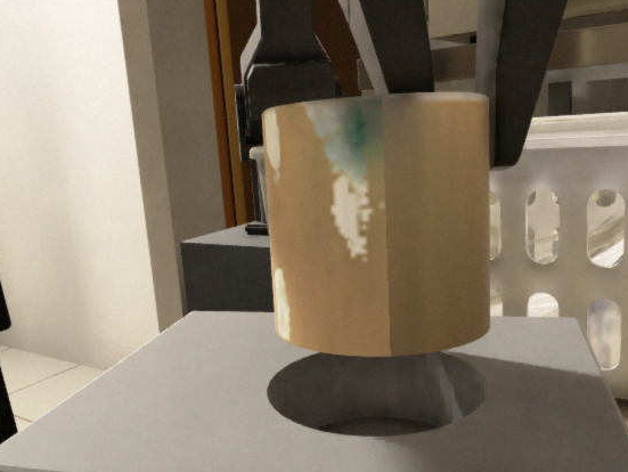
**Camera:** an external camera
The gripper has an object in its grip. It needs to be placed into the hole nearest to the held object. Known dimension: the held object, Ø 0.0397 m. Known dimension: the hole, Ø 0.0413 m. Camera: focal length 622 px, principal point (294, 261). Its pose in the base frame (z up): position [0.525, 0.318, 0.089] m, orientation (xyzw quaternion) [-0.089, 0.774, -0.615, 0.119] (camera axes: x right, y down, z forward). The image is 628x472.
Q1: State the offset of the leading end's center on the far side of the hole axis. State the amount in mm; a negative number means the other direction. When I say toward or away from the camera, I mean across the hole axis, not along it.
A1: 1.6
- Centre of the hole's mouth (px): (374, 382)

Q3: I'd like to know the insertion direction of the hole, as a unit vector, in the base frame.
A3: [0.00, 0.00, -1.00]

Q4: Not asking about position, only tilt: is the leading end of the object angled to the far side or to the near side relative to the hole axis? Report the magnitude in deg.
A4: 3° to the near side

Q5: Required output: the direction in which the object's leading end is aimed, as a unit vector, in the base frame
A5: [0.00, 0.06, -1.00]
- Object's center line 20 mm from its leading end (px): (376, 217)
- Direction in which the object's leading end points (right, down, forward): [0.06, 0.98, 0.16]
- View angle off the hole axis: 66°

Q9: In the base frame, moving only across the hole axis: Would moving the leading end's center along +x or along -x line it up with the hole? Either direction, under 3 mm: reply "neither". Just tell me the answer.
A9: neither
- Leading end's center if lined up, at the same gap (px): (371, 325)
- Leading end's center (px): (380, 323)
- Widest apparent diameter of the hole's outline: 221 px
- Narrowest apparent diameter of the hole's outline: 91 px

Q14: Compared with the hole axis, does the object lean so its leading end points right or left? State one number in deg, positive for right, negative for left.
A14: -1

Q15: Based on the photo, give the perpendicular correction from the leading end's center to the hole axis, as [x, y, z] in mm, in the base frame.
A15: [1.4, 1.8, 0.0]
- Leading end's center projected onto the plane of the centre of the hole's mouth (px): (383, 379)
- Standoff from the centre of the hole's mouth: 11.5 mm
